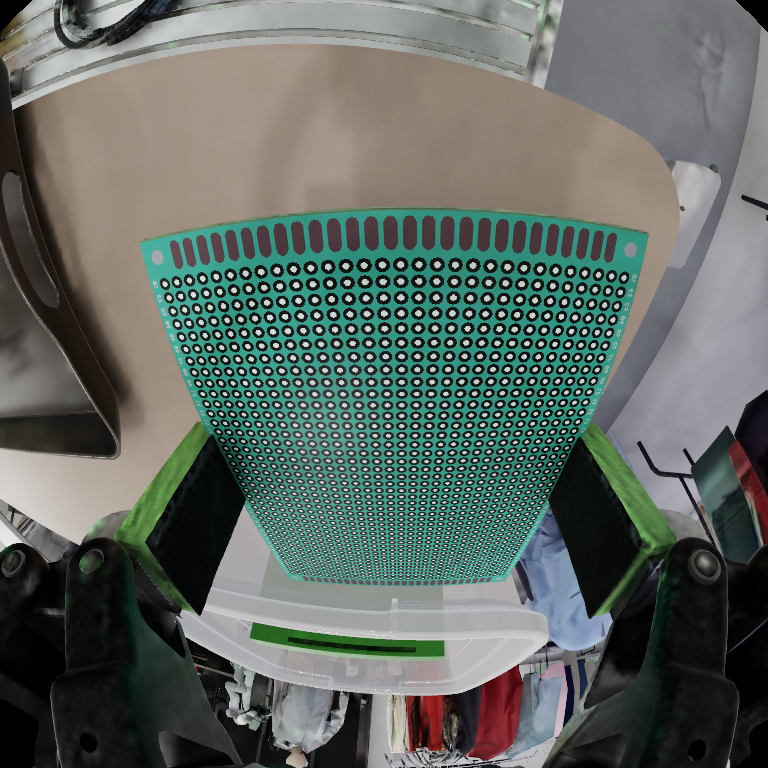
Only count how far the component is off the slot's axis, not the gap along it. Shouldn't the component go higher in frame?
No
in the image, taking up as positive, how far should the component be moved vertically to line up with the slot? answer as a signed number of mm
-2.1 mm
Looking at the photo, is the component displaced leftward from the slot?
No
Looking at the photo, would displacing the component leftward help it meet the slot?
Yes
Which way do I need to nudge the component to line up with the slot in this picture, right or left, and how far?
Left, 27.7 mm
